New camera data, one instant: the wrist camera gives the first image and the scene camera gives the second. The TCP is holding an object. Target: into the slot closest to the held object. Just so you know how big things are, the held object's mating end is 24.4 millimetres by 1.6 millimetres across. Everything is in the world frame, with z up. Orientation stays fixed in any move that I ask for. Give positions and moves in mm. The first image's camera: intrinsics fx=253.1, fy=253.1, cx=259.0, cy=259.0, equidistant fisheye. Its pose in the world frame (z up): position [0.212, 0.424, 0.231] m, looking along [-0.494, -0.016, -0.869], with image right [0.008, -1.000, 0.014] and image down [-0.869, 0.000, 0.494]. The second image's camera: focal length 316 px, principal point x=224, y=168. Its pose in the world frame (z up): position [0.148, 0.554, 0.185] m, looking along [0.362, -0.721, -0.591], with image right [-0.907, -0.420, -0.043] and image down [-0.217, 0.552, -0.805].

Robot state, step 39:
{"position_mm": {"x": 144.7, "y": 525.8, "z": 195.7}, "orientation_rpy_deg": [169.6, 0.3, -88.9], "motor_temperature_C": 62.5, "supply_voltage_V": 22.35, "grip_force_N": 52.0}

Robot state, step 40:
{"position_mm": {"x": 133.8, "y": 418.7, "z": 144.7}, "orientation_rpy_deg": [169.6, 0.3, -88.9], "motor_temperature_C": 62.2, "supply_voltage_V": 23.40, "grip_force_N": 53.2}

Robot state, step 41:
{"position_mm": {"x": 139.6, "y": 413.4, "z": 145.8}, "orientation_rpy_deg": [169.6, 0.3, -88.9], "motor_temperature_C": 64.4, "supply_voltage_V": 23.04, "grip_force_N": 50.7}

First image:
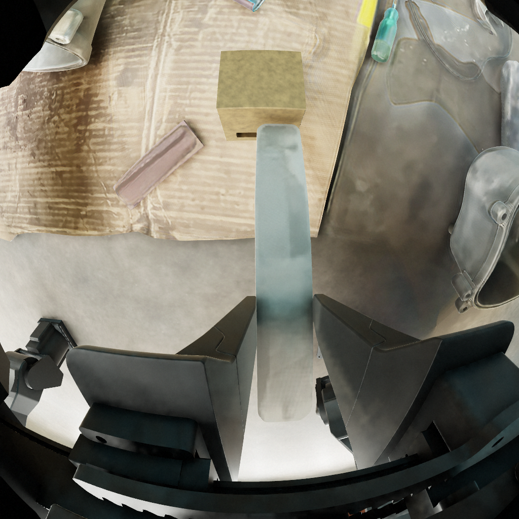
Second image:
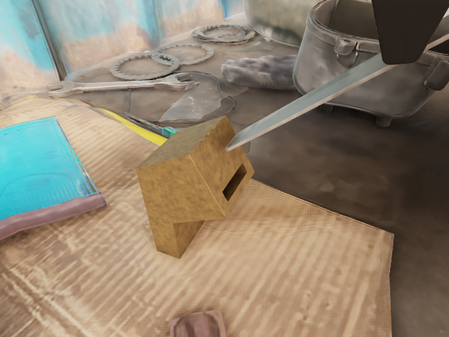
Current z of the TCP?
145.8
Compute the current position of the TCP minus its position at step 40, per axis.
{"x": 5.8, "y": -5.3, "z": 1.1}
